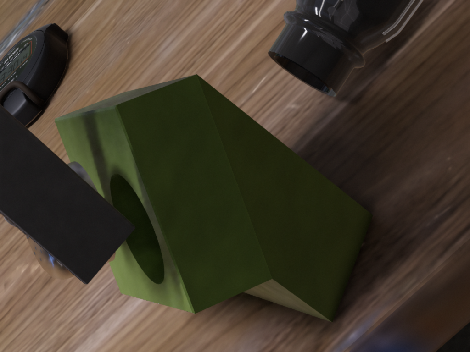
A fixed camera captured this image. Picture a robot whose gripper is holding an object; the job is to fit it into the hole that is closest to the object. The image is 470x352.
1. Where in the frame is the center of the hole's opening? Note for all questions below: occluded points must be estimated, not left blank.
(136, 229)
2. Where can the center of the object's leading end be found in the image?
(92, 211)
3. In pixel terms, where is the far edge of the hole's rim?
(122, 234)
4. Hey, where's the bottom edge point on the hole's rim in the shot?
(159, 284)
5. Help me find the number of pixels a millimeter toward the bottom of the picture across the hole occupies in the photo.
3.1
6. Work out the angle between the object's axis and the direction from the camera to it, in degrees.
77°
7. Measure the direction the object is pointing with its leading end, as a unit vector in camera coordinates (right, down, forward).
[0.87, -0.35, 0.33]
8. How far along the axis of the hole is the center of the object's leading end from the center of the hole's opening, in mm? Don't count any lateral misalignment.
11 mm
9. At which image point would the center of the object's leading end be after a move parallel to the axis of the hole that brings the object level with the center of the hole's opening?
(125, 197)
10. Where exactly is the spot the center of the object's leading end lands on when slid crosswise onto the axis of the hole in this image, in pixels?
(104, 242)
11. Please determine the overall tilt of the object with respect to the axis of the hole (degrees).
1°
